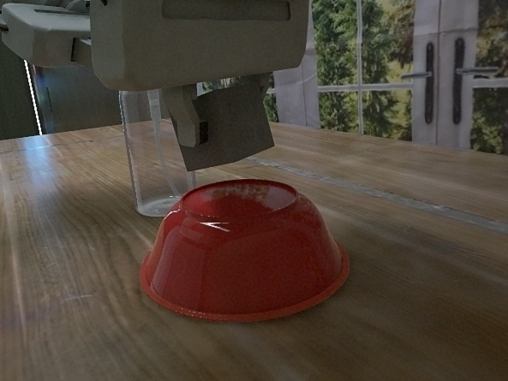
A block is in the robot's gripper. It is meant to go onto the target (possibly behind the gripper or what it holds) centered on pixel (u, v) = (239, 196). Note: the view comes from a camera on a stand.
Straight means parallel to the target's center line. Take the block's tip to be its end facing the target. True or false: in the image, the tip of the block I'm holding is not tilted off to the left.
True
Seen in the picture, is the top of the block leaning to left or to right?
left
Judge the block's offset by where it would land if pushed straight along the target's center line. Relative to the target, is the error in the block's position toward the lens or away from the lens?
Away from the lens
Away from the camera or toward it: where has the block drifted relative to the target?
Away from it
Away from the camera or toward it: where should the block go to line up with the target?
Toward it
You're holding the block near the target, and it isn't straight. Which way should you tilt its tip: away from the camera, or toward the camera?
away
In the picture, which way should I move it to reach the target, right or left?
right
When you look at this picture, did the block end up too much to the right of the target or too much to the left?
left
